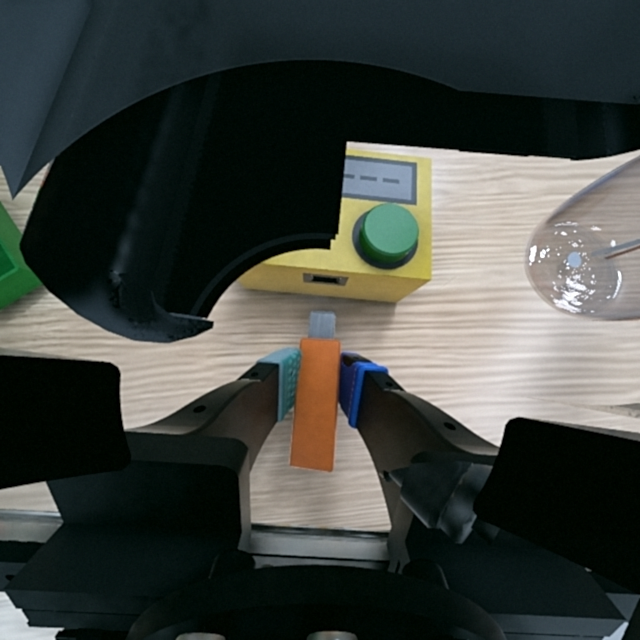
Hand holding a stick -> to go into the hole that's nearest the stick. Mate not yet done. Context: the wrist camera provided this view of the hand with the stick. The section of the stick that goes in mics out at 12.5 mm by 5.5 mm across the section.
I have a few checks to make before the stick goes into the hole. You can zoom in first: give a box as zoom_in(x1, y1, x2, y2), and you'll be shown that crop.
zoom_in(250, 240, 410, 400)
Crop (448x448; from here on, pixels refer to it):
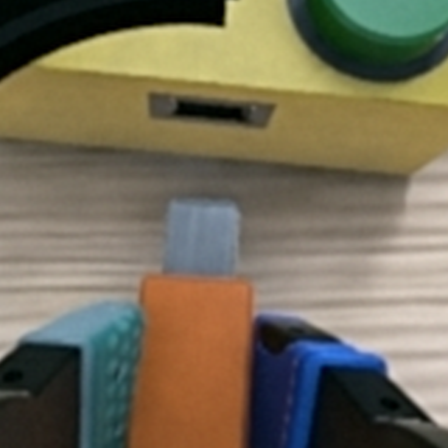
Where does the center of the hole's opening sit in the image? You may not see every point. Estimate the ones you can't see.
(209, 111)
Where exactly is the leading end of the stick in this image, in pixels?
(204, 202)
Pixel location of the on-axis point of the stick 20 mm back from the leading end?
(196, 312)
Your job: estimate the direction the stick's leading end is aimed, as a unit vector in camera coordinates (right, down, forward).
[0.07, -0.98, 0.18]
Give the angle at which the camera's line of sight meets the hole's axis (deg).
70°
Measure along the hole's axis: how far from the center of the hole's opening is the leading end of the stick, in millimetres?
19.0 mm
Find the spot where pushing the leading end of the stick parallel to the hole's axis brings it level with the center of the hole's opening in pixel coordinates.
(212, 103)
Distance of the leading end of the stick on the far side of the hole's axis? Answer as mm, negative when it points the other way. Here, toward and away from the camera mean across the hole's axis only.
-4.5
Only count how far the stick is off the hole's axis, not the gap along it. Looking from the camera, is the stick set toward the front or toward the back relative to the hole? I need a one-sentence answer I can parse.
It is set toward the front.
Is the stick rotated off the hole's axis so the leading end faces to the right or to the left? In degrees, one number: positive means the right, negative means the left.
0
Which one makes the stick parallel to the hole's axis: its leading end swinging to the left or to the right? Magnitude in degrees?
0°
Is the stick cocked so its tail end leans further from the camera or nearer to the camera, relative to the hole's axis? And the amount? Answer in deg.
0°
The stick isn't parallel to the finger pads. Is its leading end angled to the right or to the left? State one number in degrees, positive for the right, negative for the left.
0
